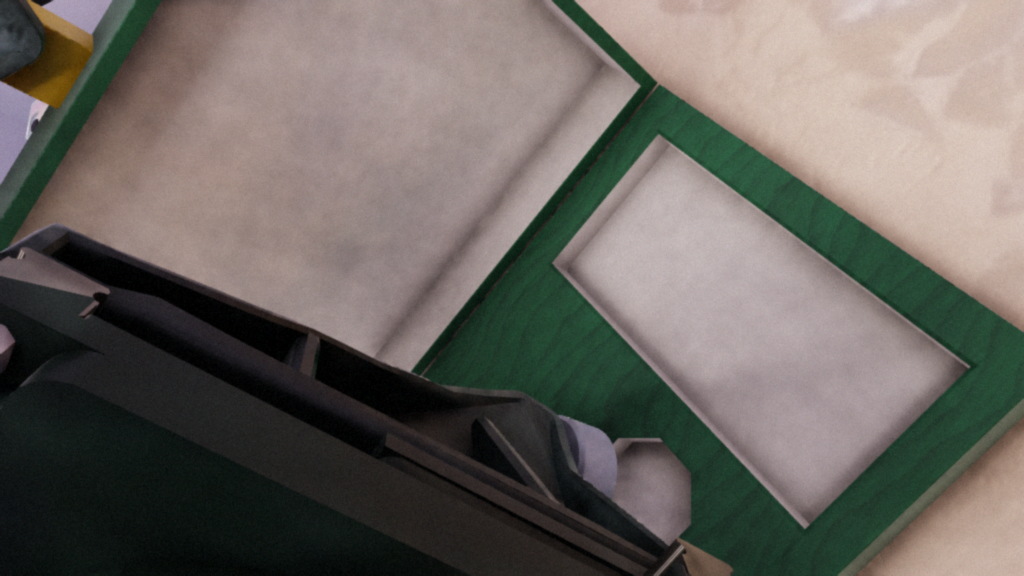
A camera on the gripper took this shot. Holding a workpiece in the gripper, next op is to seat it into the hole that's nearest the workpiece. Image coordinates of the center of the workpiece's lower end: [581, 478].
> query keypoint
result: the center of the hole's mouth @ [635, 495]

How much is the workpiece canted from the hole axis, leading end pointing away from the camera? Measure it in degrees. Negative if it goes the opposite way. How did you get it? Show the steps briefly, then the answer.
Leading end at [581, 478]
10 mm back along its center line: [552, 468]
If it were straight, that would be at [560, 475]
The difference has a component of 9.5 px further from the camera
At about 3.46 px/mm, that's 9.5 / 3.46 = 2.7 mm
Its tail end leans asin(2.7 / 10) = 16° that way, so its leading end points nearer to the camera
So: -16
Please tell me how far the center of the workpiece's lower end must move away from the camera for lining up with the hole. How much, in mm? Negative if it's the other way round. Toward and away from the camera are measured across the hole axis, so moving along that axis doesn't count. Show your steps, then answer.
Leading end at [581, 478], hole at [635, 495]
Gap along the axis ≈ 11.6 mm
Pushed straight in, it lands at [605, 482]
Its miss has a component of 31.7 px further from the camera
Scale that way ≈ 3.45 px/mm
Offset = 31.7 / 3.45 = 9.2 mm
So: -9.2
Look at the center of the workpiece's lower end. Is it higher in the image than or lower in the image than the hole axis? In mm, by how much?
higher, 2.3 mm
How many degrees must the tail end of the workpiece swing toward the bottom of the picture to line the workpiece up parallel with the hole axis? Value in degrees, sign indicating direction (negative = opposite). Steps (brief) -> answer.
Leading end at [581, 478]
10 mm back along its center line: [552, 468]
If it were straight, that would be at [560, 475]
The difference has a component of 5.1 px toward the top of the picture
At about 4.25 px/mm, that's 5.1 / 4.25 = 1.2 mm
Its tail end leans asin(1.2 / 10) = 7° that way, so its leading end points toward the bottom of the picture
So: 7
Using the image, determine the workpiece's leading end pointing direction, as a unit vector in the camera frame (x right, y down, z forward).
[0.77, 0.36, 0.53]
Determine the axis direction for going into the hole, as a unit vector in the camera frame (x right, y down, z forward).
[0.59, 0.27, 0.76]
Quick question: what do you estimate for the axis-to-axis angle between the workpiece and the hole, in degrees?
17 degrees
